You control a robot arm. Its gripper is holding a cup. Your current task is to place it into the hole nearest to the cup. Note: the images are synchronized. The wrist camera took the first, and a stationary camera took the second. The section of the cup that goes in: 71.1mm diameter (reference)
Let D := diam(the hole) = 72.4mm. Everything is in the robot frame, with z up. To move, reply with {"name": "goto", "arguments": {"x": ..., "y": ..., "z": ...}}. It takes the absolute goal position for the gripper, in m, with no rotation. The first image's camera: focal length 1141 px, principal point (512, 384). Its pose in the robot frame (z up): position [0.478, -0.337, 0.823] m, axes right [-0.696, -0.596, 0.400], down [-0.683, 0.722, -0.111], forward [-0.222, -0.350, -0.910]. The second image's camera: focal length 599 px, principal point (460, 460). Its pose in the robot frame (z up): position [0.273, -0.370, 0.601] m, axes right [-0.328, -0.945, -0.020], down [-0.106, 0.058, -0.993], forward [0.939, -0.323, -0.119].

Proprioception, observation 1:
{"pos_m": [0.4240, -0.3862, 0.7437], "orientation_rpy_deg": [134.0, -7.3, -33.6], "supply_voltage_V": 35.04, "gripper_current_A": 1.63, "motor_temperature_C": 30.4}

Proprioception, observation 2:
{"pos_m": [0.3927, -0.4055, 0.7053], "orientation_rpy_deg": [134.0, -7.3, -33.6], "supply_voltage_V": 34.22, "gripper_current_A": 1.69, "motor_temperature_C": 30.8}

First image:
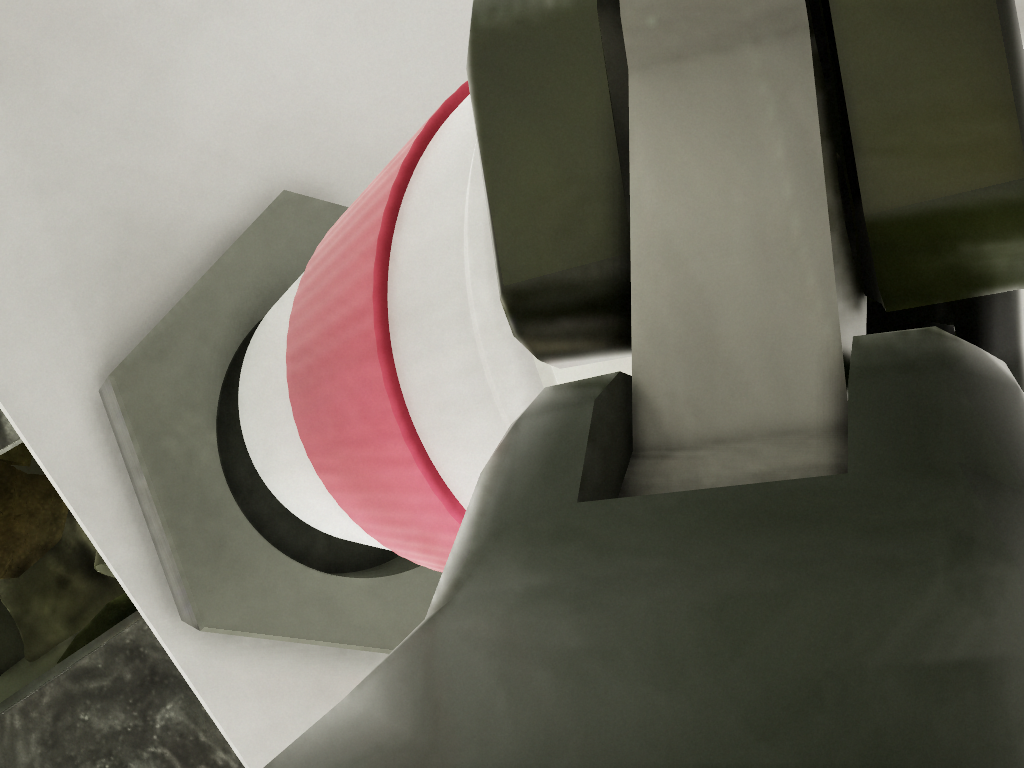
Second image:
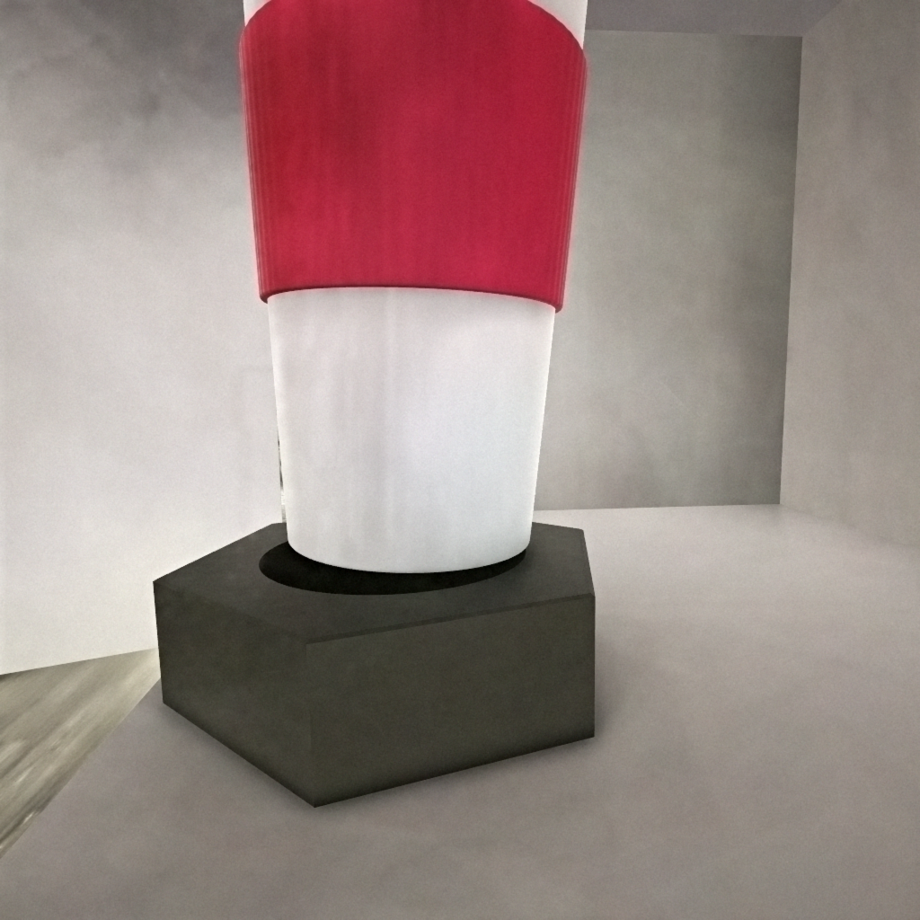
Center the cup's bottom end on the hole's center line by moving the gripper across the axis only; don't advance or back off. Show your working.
Now at [0.3927, -0.4055, 0.7053]
Move by [-0.0027, 0.0052, 0.0000]
x: 0.3927 - 0.0027 = 0.3900
y: -0.4055 + 0.0052 = -0.4003
z: 0.7053 + 0.0000 = 0.7053
Final answer: {"name": "goto", "arguments": {"x": 0.3900, "y": -0.4003, "z": 0.7053}}

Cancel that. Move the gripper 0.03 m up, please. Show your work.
Now at [0.3927, -0.4055, 0.7053]
Move by [0.0000, 0.0000, 0.0300]
x: 0.3927 + 0.0000 = 0.3927
y: -0.4055 + 0.0000 = -0.4055
z: 0.7053 + 0.0300 = 0.7353
Final answer: {"name": "goto", "arguments": {"x": 0.3927, "y": -0.4055, "z": 0.7353}}
